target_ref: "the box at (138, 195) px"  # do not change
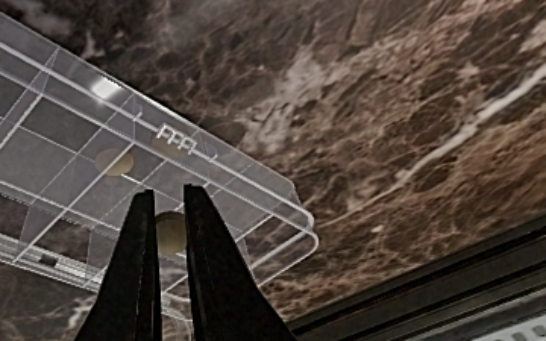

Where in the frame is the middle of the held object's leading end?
(169, 224)

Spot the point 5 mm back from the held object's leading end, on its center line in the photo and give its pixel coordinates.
(170, 239)

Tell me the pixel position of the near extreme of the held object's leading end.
(169, 206)

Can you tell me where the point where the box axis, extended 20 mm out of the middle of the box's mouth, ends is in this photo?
(137, 274)

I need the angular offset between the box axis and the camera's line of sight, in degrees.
53°

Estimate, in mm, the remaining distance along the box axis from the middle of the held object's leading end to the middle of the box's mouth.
2 mm

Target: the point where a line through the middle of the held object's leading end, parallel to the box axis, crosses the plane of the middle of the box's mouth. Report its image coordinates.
(169, 216)

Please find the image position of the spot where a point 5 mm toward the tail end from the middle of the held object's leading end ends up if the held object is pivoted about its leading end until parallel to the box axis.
(171, 241)

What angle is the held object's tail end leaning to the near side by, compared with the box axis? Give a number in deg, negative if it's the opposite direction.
12

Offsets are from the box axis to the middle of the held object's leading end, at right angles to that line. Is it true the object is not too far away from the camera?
No
